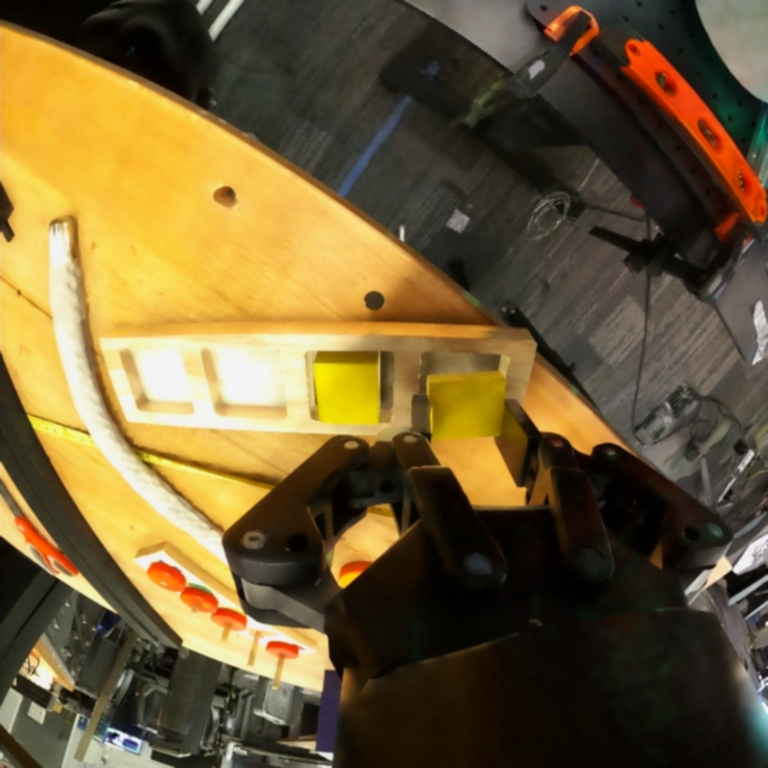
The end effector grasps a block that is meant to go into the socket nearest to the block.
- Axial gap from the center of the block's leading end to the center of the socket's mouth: 8.8 mm

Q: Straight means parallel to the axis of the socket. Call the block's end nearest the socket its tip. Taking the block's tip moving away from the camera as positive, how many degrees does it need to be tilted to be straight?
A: -11°

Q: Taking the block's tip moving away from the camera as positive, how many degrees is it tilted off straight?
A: 11°

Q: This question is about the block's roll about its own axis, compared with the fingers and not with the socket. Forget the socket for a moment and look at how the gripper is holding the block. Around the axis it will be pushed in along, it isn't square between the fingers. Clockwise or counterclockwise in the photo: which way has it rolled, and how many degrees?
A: counterclockwise, 7 degrees

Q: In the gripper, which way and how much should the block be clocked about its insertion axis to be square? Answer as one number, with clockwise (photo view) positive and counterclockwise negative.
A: 7°
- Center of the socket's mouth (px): (461, 390)
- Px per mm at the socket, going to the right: 2.2
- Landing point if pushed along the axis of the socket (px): (460, 390)
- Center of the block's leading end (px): (463, 401)

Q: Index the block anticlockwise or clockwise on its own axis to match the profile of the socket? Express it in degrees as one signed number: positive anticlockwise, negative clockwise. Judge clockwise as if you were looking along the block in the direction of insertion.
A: -6

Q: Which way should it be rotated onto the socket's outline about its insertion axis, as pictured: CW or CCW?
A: CW
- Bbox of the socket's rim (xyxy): [415, 351, 510, 425]
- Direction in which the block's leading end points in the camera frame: [0.04, -0.34, 0.94]
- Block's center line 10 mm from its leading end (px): (467, 410)
